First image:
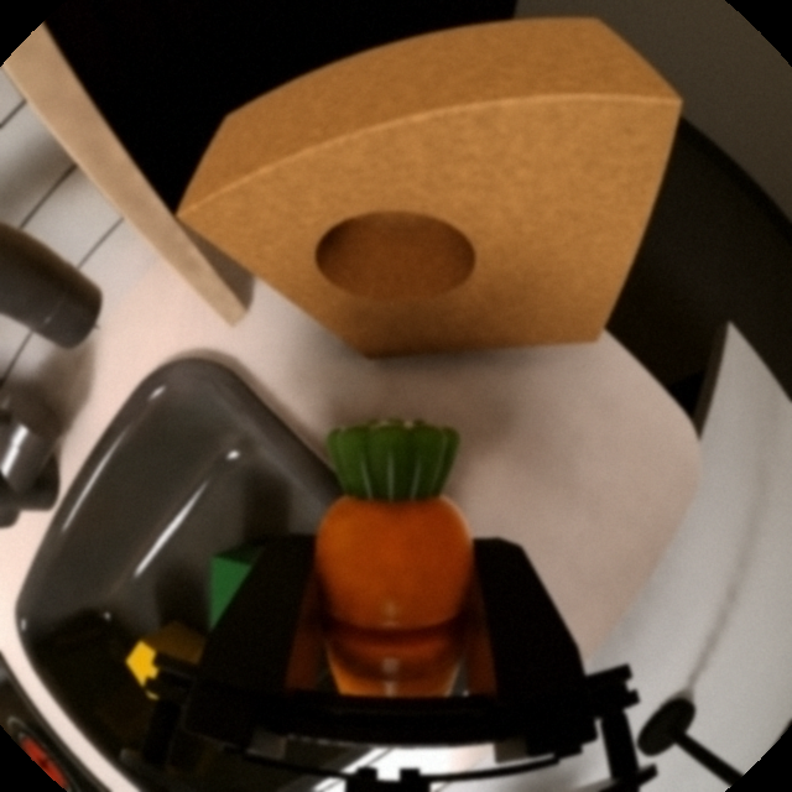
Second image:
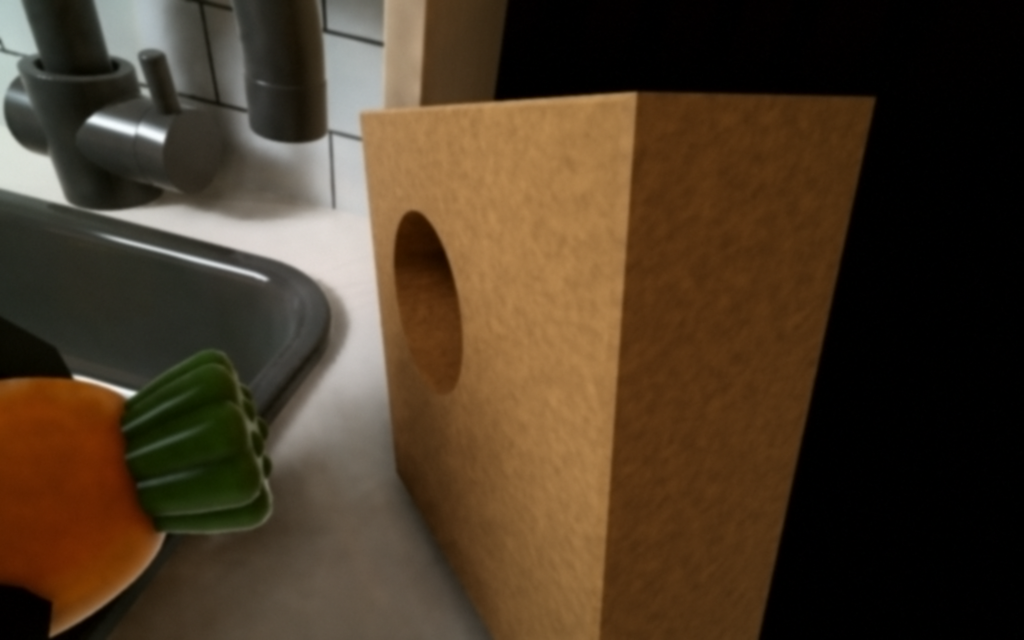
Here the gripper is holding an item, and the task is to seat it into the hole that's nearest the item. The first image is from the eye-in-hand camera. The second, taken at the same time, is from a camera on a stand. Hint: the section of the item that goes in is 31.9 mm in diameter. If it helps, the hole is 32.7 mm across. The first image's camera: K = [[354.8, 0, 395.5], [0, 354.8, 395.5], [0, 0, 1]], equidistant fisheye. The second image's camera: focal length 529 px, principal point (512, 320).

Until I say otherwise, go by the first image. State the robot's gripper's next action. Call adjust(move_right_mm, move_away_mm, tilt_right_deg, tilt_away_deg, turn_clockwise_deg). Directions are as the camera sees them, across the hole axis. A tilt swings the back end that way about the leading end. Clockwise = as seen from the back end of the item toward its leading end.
adjust(-0.6, -21.0, -2, -4, 0)
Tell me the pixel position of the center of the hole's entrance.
(395, 264)
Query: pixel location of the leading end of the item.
(393, 416)
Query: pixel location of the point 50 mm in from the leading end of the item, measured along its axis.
(394, 616)
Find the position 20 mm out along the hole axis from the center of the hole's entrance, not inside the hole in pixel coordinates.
(392, 355)
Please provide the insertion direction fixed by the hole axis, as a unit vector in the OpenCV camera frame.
[0.02, -0.97, 0.23]
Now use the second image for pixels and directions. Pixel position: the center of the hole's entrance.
(423, 304)
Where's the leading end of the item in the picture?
(268, 426)
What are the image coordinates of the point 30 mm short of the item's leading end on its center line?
(57, 494)
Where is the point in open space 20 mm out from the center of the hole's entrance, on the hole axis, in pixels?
(304, 326)
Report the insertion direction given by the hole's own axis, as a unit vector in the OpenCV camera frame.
[0.87, -0.18, 0.46]
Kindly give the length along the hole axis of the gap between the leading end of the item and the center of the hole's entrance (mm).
27.8 mm
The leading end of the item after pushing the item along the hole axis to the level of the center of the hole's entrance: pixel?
(418, 388)
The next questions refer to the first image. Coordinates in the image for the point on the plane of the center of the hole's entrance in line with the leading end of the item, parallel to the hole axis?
(396, 309)
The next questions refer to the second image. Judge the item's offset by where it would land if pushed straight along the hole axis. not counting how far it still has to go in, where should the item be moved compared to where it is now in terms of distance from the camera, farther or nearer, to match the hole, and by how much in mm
nearer, 14.6 mm
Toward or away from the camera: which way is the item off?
Away from the camera
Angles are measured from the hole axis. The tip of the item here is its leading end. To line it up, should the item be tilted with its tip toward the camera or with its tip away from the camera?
Tilt it 2° with its tip away from the camera.
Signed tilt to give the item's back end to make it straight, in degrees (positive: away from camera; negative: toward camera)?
-2°
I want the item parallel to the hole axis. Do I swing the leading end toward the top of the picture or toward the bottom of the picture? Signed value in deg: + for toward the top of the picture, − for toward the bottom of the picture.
-4
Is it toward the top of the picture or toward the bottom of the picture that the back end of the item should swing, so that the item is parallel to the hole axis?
Up
